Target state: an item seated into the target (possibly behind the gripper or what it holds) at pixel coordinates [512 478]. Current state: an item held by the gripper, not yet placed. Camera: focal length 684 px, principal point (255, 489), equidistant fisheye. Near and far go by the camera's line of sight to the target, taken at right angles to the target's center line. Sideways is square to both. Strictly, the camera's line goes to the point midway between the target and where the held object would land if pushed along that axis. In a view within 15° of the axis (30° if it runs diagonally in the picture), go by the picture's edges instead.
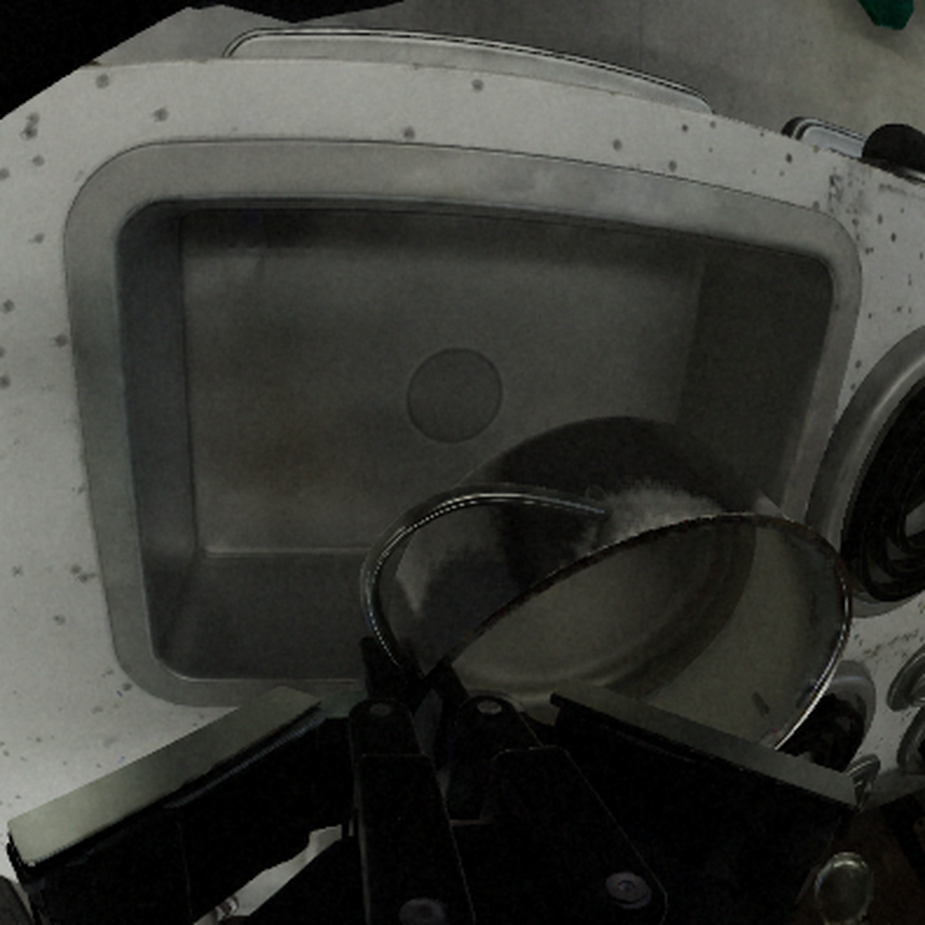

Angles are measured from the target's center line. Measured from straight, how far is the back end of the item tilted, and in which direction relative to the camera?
3°, away from the camera

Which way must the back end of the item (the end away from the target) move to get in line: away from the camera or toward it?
Toward it

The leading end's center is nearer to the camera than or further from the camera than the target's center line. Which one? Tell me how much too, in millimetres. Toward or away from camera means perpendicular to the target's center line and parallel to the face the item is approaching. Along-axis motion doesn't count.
further, 33.4 mm

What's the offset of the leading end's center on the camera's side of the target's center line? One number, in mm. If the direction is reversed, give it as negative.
-33.4

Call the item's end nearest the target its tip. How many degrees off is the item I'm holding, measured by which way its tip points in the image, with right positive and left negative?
4°

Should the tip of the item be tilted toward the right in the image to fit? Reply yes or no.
no
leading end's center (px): (570, 573)
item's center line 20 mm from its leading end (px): (590, 616)
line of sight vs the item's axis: 45°
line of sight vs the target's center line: 33°
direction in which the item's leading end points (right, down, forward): [0.04, -0.54, 0.84]
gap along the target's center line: 12.9 mm
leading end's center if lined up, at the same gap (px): (525, 499)
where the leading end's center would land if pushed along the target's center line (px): (556, 550)
